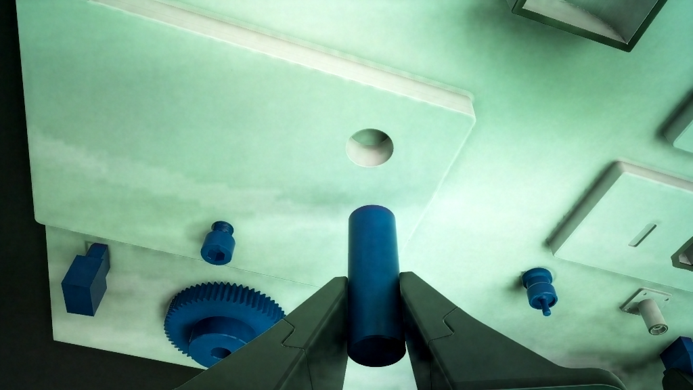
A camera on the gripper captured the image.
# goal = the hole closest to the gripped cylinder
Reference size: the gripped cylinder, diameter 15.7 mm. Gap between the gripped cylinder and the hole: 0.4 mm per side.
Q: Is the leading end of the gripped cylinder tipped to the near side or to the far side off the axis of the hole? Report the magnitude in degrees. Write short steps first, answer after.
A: If it were straight, the gripped cylinder would be seen about 44° from end-on
It's seen about 46° from end-on
Its tail end leans 46 - 44 = 2° to the far side, so its leading end points to the near side
Final answer: near side, 2 deg

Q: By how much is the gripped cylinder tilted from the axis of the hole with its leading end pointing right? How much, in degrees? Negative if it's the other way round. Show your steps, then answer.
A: Leading end at (371, 220)
30 mm back along its center line: (374, 294)
If it were straight, that would be at (372, 292)
The difference has a component of 2.4 px right
At about 3.44 px/mm, that's 2.4 / 3.44 = 0.7 mm
Its tail end leans asin(0.7 / 30) = 1° that way, so its leading end points left
Final answer: -1

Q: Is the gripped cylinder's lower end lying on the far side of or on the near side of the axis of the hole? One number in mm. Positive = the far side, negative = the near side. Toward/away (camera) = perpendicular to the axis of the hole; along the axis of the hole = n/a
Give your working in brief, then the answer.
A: Leading end at (371, 220), hole at (369, 148)
Gap along the axis ≈ 27.4 mm
Pushed straight in, it lands at (371, 169)
Its miss has a component of 20.6 px to the far side
Scale that way ≈ 2.19 px/mm
Offset = 20.6 / 2.19 = 9.4 mm
Final answer: 9.4

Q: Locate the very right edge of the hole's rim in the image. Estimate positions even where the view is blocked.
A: (393, 148)

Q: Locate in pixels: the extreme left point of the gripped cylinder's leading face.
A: (348, 221)

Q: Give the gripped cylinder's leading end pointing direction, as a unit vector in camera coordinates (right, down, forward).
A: [0.01, -0.68, 0.73]
